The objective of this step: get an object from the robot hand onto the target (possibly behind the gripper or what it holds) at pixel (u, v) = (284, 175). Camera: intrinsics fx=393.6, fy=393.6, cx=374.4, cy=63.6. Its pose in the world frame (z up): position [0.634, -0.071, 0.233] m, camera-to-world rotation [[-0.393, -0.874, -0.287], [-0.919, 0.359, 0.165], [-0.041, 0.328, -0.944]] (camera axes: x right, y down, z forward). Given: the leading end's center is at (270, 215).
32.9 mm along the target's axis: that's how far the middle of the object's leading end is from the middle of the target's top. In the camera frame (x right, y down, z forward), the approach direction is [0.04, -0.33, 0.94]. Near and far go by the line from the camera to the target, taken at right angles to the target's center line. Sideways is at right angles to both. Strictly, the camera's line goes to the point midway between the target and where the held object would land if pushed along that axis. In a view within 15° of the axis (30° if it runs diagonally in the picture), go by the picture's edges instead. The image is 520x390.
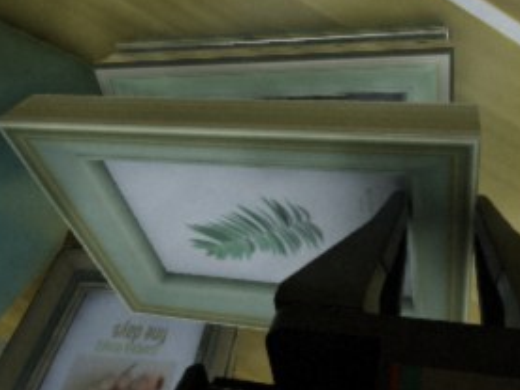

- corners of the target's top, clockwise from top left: (90, 66), (453, 51), (451, 268), (154, 271)
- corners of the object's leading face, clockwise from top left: (33, 94), (477, 102), (465, 315), (151, 281)
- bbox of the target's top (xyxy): [90, 51, 453, 271]
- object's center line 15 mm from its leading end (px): (258, 242)
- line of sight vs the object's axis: 56°
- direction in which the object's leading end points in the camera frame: [0.15, -0.51, 0.85]
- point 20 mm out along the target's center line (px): (275, 198)
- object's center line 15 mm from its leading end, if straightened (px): (261, 238)
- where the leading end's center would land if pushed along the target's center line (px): (287, 176)

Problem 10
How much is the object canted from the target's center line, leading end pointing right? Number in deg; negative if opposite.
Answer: +1

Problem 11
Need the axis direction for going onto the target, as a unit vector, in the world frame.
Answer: [0.00, 0.00, -1.00]

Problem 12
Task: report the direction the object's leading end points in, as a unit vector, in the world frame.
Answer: [0.14, -0.18, -0.97]

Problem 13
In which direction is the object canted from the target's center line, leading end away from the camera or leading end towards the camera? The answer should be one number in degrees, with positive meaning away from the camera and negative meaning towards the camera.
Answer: -13

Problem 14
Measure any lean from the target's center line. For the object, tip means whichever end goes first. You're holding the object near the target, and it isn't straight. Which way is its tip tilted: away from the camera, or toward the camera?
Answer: toward

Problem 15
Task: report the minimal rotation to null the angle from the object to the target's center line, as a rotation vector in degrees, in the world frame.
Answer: [10, 8, 0]

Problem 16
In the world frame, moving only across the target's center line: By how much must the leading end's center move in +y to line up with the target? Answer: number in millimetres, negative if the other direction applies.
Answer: +1.1
